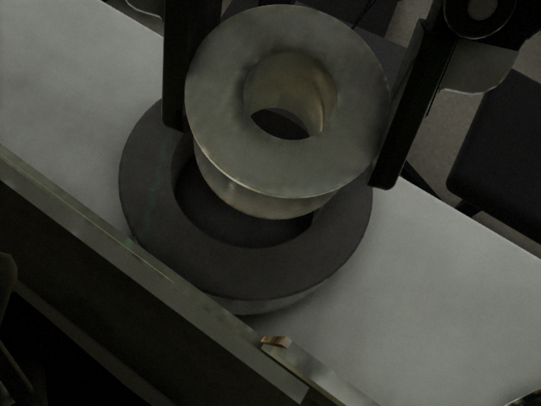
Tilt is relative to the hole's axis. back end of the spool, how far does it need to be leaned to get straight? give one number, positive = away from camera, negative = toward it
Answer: +12°
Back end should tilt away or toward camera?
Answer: away
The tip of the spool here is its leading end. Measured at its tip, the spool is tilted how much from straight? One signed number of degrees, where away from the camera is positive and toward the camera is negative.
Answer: +12°
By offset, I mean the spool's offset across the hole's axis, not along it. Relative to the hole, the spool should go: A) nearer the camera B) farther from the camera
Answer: A
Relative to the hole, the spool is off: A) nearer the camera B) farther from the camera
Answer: B
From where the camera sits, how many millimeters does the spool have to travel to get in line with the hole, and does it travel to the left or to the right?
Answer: 4.7 mm, to the left
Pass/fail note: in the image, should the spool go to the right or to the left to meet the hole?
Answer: To the left
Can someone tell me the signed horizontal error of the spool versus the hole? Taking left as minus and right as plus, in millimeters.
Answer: +4.7 mm
